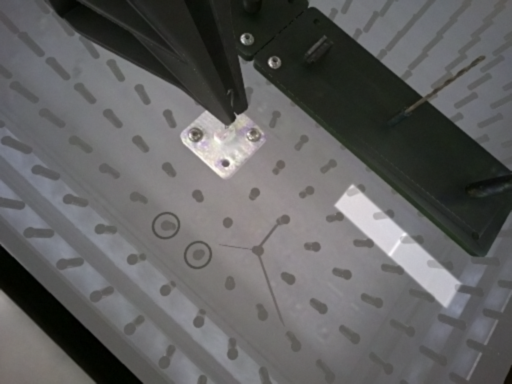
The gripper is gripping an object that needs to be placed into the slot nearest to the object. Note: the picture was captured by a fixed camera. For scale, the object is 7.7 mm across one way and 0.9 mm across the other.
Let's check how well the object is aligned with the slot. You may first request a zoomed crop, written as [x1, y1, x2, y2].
[190, 70, 290, 170]
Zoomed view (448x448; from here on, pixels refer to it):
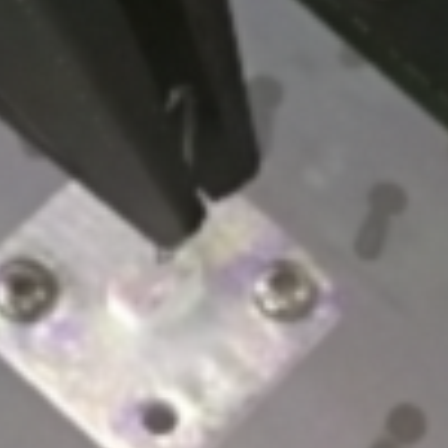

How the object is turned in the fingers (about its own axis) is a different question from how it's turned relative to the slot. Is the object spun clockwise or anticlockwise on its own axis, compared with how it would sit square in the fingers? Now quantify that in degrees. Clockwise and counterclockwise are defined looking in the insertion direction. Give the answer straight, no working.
6° anticlockwise

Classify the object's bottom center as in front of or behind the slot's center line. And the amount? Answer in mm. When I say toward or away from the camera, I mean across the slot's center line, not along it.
2.0 mm behind

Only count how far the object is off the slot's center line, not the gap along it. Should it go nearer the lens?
Yes

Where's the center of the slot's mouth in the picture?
(154, 273)

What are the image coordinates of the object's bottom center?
(174, 253)

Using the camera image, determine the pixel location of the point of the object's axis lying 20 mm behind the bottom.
(175, 171)

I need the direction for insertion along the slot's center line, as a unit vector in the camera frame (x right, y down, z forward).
[-0.12, 0.20, 0.97]

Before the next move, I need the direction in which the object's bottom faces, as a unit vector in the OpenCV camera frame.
[-0.11, 0.19, 0.98]

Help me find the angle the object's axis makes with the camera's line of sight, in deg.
26

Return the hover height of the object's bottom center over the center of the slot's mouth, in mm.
1.9

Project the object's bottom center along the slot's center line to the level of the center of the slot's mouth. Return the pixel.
(174, 260)
